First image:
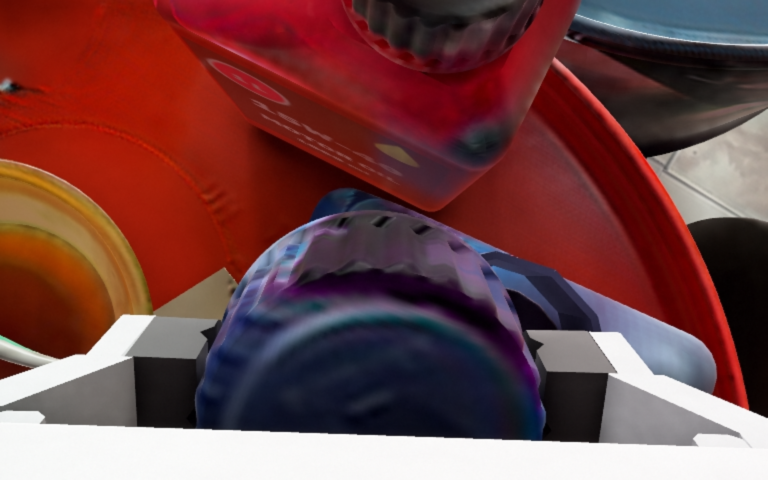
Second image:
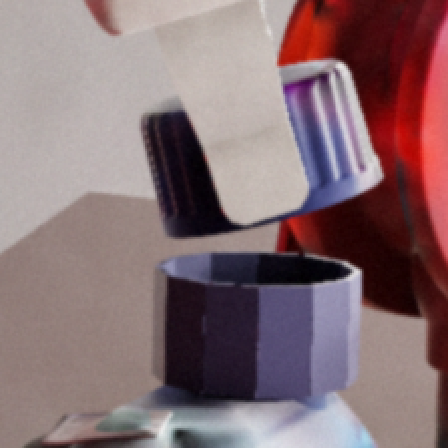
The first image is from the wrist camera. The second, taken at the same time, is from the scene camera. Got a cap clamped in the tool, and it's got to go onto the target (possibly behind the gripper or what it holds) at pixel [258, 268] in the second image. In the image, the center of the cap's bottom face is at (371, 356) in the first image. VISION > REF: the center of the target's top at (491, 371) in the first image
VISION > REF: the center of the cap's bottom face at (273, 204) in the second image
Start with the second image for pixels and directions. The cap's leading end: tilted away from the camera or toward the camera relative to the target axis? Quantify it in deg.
0 degrees

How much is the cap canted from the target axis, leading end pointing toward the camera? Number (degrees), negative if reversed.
0

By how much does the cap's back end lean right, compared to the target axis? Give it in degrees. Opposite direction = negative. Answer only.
-16

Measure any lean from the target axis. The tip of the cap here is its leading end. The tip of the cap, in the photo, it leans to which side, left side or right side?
right

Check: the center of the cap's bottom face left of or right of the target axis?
right

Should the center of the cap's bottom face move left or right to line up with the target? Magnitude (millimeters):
left, 2.7 mm

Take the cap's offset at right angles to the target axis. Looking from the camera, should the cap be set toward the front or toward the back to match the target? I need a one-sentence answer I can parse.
It should be set toward the front.

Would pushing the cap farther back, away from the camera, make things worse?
Yes
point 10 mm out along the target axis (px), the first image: (502, 380)
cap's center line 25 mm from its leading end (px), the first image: (370, 432)
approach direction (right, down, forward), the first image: [-0.02, 0.04, 1.00]
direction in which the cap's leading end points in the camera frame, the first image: [-0.01, -0.24, 0.97]
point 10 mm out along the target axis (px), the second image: (260, 220)
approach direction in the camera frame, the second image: [-0.04, 0.99, 0.16]
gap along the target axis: 10.2 mm
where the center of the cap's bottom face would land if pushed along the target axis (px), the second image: (272, 251)
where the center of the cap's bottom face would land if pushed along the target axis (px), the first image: (370, 349)

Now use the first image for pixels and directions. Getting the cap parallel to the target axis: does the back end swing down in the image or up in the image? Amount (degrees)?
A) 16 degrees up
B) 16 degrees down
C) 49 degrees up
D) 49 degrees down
A

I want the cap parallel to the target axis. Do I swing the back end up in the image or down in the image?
up
